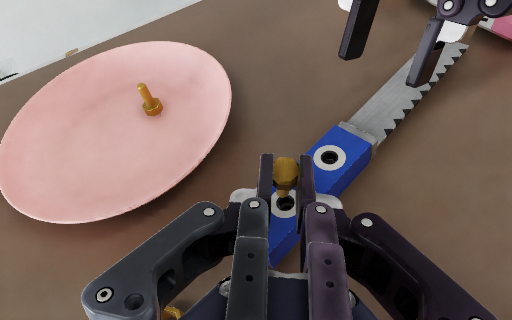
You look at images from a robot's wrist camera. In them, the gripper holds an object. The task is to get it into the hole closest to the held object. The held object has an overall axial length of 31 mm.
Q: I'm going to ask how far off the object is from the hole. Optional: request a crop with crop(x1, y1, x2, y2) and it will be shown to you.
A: crop(240, 140, 340, 240)
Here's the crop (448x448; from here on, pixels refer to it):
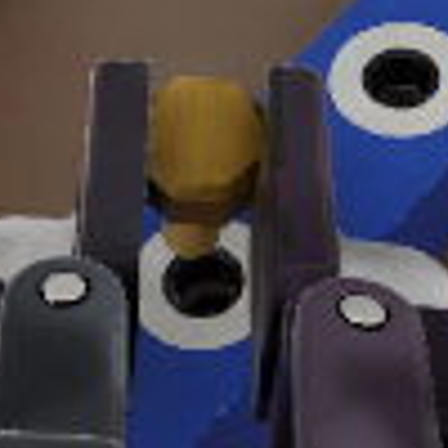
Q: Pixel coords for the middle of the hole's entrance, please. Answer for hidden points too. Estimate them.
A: [203, 281]
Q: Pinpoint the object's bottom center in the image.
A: [190, 235]
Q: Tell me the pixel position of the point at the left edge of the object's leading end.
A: [162, 240]
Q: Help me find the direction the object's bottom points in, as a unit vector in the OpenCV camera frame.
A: [0.02, 0.47, 0.88]
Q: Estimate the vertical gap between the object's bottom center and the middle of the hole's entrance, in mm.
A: 12.4
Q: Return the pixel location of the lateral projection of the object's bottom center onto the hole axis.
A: [192, 234]
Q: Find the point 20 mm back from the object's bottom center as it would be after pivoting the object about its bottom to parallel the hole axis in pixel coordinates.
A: [170, 151]
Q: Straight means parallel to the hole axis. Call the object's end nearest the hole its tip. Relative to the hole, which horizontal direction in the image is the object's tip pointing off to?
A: Left
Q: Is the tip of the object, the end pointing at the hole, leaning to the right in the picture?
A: No
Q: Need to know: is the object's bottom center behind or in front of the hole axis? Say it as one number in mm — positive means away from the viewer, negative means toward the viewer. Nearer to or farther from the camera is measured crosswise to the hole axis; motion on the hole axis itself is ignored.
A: -0.1
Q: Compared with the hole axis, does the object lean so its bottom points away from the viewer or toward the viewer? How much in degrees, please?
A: 10° away
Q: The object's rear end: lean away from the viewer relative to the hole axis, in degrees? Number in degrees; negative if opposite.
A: -10
